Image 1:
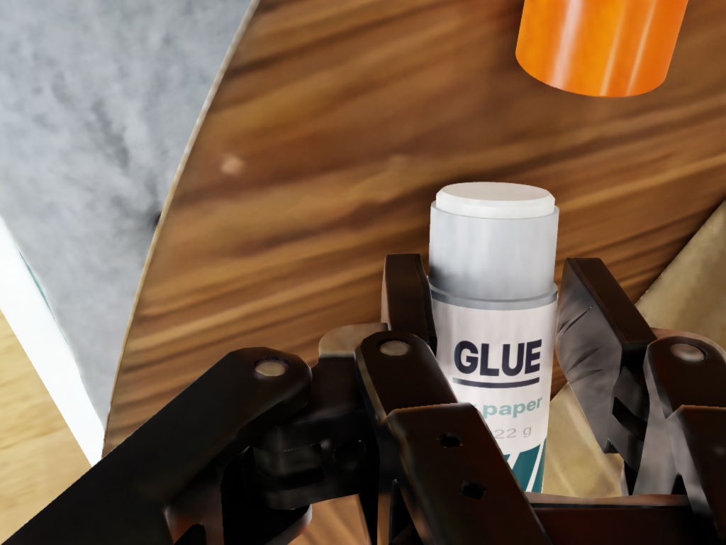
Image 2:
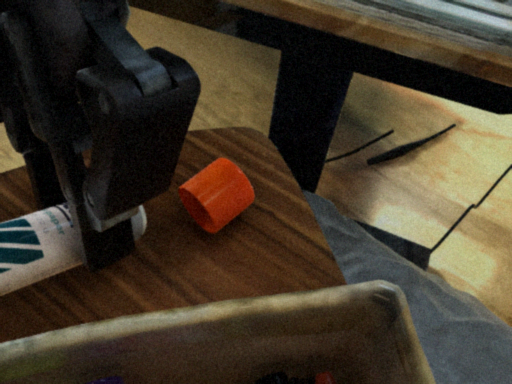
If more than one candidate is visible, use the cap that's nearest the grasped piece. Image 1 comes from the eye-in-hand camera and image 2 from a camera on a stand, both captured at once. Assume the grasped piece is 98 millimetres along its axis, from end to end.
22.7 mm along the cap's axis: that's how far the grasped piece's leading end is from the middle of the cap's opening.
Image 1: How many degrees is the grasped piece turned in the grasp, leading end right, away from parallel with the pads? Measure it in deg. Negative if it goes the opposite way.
-1

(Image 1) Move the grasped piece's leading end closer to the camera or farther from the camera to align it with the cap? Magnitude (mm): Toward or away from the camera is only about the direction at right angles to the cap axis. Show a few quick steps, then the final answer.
Image 1: leading end at (495, 189), cap at (590, 62)
Image 2: leading end at (133, 212), cap at (196, 210)
Let g be the gap along the axis, d the offset away from image 1's camera, and s the offset to the right in image 1
s ≈ -12.6 mm
In image 1 it looks 25.9 mm out along the axis: 0.92 g - 0.4 d - 0.02 s = 25.9
In image 2 it looks -17.2 mm across the axis (down is positive): 0.84 d + 0.55 s = -17.2
Solving: g = 22.6 mm, d = -12.2 mm
Final answer: 12.2 mm farther

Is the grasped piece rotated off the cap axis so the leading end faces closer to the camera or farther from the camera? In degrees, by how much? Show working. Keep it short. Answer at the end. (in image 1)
Leading end at (495, 189)
30 mm back along its center line: (487, 337)
If it were straight, that would be at (475, 307)
The difference has a component of 36.3 px closer to the camera
At about 3.19 px/mm, that's 36.3 / 3.19 = 11.4 mm
Its back end leans asin(11.4 / 30) = 22° that way, so its leading end points farther from the camera
Final answer: 22° farther

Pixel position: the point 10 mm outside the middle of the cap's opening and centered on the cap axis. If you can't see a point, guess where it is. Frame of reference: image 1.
(579, 111)

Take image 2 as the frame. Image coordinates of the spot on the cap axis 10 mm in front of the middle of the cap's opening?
(180, 223)

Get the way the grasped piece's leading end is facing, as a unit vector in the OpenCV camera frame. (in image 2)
[0.72, -0.28, 0.64]

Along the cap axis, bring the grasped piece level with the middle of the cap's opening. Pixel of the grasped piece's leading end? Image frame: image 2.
(172, 183)

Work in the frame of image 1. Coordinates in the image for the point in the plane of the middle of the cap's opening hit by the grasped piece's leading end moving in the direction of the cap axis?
(513, 81)

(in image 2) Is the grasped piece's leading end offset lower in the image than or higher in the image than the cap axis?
higher

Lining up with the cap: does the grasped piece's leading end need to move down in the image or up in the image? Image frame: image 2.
down

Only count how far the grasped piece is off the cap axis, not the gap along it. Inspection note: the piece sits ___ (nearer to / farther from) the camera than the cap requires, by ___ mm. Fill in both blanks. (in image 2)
Farther from, 4.3 mm

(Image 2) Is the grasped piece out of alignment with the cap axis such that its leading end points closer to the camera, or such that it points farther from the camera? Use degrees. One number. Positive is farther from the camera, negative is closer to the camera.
19

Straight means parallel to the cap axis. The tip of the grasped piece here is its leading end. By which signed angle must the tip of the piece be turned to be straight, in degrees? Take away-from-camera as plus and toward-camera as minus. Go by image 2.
-19°
